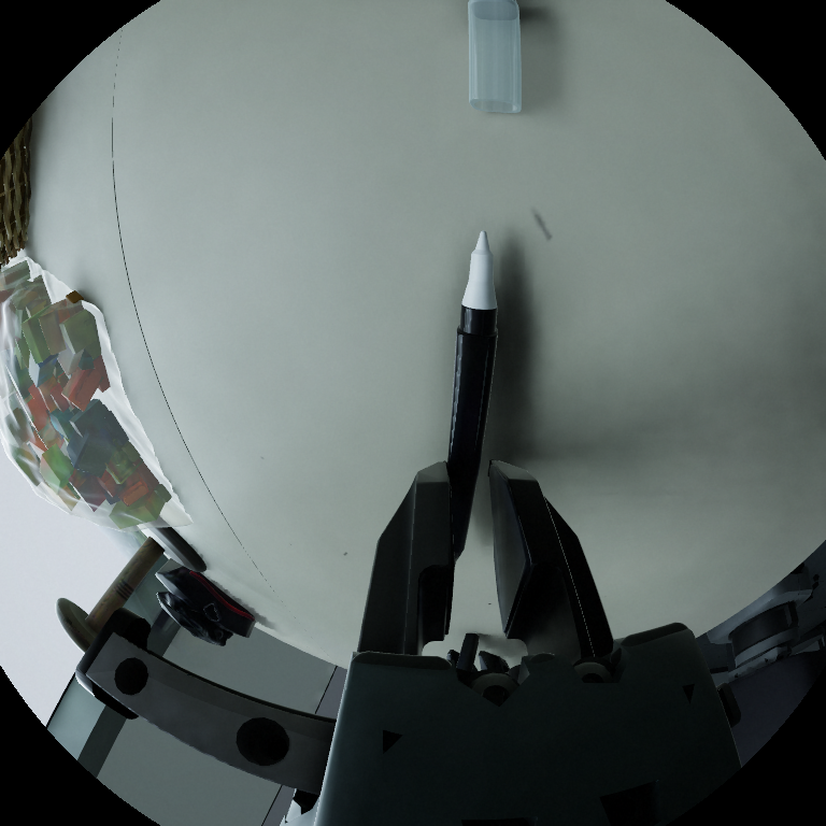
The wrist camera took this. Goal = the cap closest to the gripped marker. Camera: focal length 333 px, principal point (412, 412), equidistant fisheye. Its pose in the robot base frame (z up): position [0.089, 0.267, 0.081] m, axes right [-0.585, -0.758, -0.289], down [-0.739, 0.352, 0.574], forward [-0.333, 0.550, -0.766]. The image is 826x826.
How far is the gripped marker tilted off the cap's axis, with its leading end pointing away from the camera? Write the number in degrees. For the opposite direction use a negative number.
+4.0
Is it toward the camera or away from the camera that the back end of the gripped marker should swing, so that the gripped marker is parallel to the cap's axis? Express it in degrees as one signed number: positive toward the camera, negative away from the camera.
-4.0
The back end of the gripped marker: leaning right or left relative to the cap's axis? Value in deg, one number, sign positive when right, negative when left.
+1.0
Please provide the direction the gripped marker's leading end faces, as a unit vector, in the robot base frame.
[0.80, -0.59, -0.06]
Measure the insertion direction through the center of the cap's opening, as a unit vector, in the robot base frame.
[0.79, -0.61, 0.01]
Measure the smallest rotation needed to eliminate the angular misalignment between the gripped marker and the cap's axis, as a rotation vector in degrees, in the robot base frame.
[-2, -3, -1]
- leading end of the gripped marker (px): (483, 230)
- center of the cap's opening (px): (495, 106)
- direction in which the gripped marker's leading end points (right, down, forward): [0.00, -0.84, -0.55]
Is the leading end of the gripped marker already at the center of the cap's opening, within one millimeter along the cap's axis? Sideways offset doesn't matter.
no
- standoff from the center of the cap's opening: 28.7 mm
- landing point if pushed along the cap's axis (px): (488, 105)
